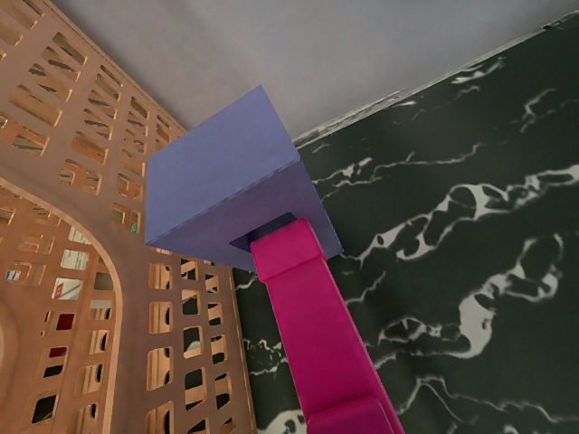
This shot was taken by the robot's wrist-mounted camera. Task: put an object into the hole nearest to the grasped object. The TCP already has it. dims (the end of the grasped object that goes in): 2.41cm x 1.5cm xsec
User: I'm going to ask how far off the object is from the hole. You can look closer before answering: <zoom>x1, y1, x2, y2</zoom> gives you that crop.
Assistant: <zoom>130, 124, 440, 434</zoom>
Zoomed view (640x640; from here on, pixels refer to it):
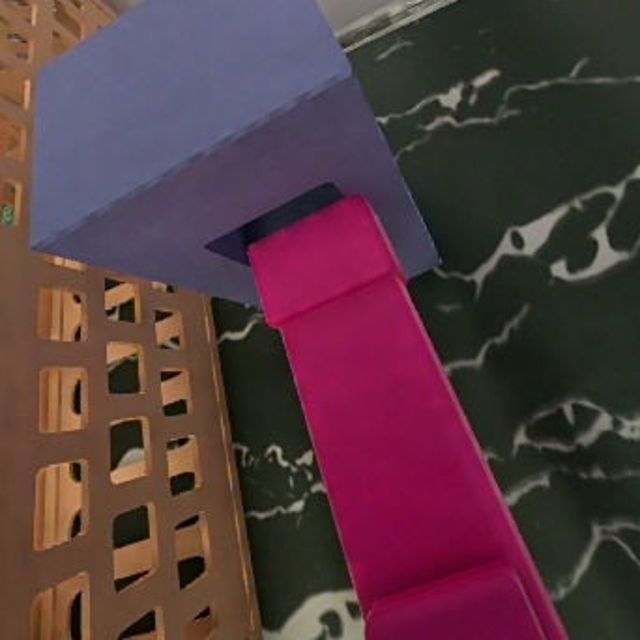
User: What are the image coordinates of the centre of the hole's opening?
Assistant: [285, 229]
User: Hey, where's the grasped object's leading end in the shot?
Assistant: [314, 229]
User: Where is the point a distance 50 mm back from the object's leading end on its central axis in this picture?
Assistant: [430, 542]
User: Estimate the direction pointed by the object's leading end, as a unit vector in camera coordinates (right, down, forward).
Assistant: [-0.33, -0.81, 0.48]
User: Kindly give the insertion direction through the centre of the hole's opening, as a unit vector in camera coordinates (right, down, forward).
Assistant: [-0.33, -0.81, 0.49]
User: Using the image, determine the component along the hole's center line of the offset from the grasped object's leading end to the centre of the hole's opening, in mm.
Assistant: 2.1 mm
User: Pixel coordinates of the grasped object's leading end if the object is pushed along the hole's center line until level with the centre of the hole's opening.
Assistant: [311, 220]
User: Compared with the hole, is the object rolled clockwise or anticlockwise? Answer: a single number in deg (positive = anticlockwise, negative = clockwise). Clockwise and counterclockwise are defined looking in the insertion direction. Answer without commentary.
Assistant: -1
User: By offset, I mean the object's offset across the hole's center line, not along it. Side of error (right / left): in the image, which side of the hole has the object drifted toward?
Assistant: Right
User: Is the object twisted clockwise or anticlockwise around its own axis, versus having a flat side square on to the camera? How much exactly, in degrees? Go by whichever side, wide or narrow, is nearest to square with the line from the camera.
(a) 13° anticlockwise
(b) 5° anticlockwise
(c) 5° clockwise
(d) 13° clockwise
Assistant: a
